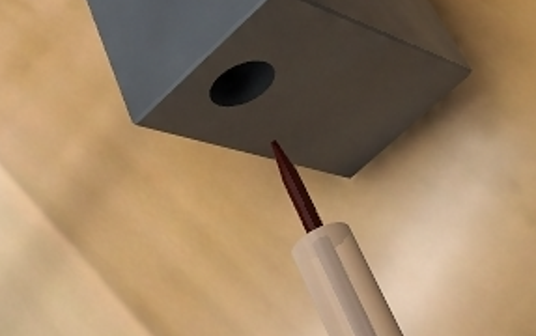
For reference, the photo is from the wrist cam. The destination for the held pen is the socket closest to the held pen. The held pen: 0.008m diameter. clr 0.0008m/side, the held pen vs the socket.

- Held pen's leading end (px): (273, 142)
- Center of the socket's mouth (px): (242, 84)
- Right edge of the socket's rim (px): (274, 69)
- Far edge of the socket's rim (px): (250, 101)
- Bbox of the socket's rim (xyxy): [209, 60, 275, 106]
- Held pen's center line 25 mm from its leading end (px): (350, 303)
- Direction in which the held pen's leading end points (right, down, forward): [-0.43, -0.69, 0.58]
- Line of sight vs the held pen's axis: 60 deg
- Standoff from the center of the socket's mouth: 9.7 mm
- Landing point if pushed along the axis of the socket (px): (248, 87)
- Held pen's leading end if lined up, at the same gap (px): (267, 138)

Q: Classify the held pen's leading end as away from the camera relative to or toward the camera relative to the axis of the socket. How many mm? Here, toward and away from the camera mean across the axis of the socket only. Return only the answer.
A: Away, 1.5 mm

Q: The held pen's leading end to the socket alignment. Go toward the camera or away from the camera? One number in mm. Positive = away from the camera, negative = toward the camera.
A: -1.5

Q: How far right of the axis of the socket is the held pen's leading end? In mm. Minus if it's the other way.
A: 0.5

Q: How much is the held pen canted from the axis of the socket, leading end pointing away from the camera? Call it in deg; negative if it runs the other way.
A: 0

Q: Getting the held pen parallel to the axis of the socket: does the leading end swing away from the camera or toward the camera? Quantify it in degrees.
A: 0 deg
